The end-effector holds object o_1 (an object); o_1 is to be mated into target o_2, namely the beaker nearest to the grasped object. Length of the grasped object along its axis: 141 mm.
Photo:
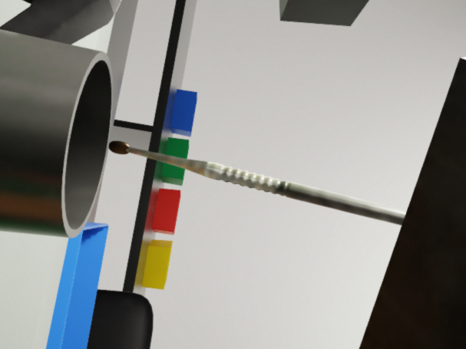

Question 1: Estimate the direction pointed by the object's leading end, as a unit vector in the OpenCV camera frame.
[-0.96, -0.25, -0.12]

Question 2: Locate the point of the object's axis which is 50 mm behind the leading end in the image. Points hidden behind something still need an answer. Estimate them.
(304, 194)

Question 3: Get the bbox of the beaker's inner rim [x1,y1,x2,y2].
[64, 60, 111, 229]

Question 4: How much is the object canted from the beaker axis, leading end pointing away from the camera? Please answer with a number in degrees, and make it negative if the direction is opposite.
10.4

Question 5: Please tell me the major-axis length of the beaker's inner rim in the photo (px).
171 px

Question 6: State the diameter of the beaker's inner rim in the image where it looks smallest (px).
38 px

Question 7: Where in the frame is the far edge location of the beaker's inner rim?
(106, 147)

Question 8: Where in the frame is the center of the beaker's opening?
(90, 145)

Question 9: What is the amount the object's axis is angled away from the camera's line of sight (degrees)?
70.3 degrees

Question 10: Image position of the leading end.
(109, 145)

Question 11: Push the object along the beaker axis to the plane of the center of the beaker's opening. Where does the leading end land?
(91, 142)

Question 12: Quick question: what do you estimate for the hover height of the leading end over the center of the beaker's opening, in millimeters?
4 mm

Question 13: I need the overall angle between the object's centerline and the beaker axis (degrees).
11.7 degrees
